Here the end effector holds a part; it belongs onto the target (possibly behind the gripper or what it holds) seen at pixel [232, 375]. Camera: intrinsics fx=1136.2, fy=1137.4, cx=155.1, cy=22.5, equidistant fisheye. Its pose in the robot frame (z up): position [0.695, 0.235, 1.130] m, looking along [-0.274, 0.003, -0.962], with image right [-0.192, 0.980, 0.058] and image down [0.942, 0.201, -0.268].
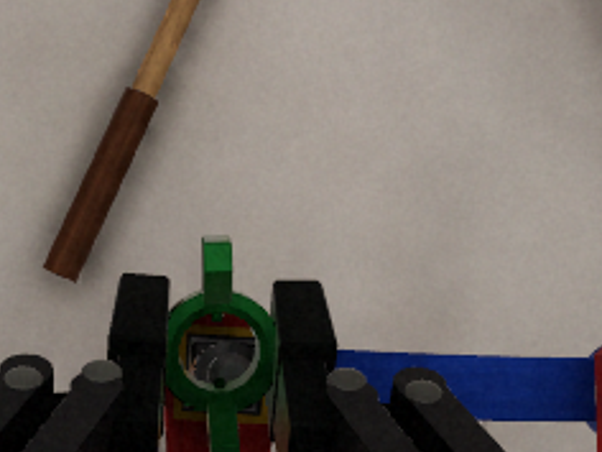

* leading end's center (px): (216, 345)
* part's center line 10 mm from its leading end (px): (219, 352)
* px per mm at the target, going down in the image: 6.4

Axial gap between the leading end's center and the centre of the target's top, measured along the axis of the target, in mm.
Hard to tell when looking along the axis: probably 0 to 16 mm. A side view would help.
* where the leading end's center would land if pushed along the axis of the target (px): (215, 345)
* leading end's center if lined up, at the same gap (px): (234, 376)

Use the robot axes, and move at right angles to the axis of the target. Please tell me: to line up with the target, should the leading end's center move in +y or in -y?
+y

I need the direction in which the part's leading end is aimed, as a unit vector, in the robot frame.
[-0.10, 0.05, -0.99]

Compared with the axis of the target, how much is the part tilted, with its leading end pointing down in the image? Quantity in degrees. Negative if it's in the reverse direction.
-5

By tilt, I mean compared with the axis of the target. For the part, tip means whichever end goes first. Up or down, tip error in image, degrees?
Up 5°

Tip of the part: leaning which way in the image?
Right

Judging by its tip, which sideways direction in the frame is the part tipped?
Right

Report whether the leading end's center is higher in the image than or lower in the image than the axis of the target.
higher

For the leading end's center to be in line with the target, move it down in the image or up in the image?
down

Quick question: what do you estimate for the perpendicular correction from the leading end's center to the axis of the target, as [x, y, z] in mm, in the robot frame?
[4.2, 3.5, 0.0]
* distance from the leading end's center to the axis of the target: 5.4 mm
